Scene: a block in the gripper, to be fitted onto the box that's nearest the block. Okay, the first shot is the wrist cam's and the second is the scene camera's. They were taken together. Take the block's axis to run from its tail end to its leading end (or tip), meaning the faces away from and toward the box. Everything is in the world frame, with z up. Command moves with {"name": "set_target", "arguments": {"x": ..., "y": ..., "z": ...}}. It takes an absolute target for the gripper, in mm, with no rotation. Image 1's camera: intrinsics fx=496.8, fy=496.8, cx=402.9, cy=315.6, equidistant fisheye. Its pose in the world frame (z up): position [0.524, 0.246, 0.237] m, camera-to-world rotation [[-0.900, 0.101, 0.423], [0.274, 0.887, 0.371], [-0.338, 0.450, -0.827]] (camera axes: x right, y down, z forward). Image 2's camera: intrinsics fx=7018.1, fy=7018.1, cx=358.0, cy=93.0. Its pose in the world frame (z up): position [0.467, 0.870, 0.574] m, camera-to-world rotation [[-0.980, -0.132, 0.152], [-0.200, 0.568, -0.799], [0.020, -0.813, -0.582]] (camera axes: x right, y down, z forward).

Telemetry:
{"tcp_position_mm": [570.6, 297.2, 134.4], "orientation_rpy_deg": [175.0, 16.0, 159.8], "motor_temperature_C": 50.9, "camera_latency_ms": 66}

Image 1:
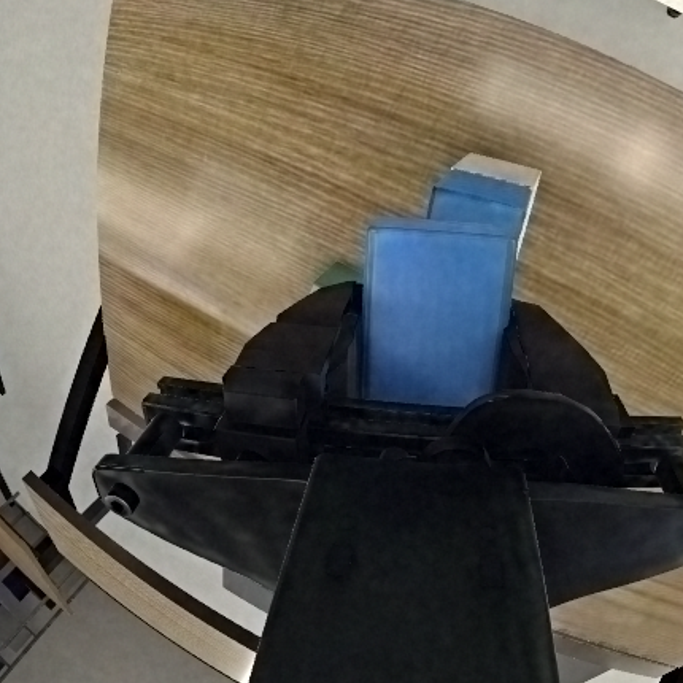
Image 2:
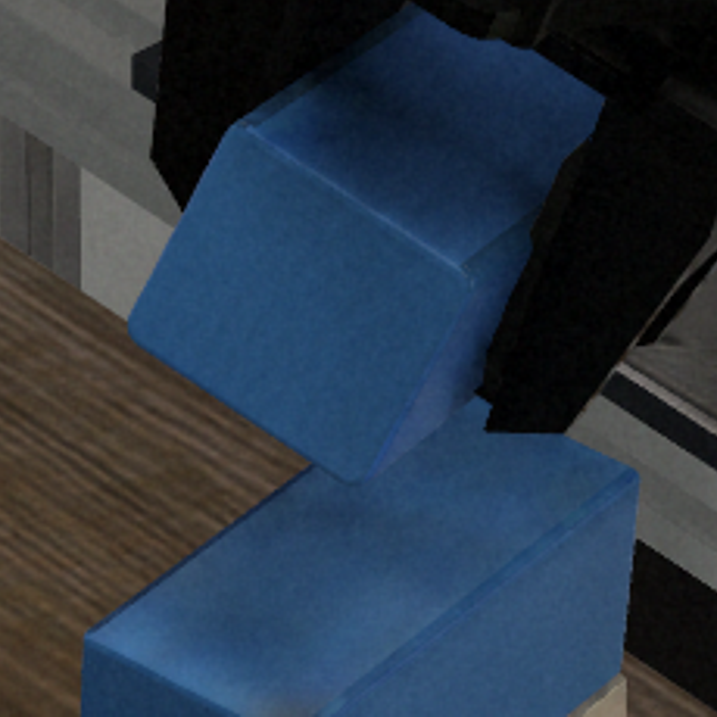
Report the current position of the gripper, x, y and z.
[570.6, 297.2, 134.4]

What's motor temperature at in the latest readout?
50.9 C

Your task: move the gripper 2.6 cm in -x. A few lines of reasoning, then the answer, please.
Now at [570.6, 297.2, 134.4]
Move by [-26.0, 0.0, 0.0]
x: 570.6 - 26.0 = 544.6
y: 297.2 + 0.0 = 297.2
z: 134.4 + 0.0 = 134.4
Answer: {"name": "set_target", "arguments": {"x": 544.6, "y": 297.2, "z": 134.4}}
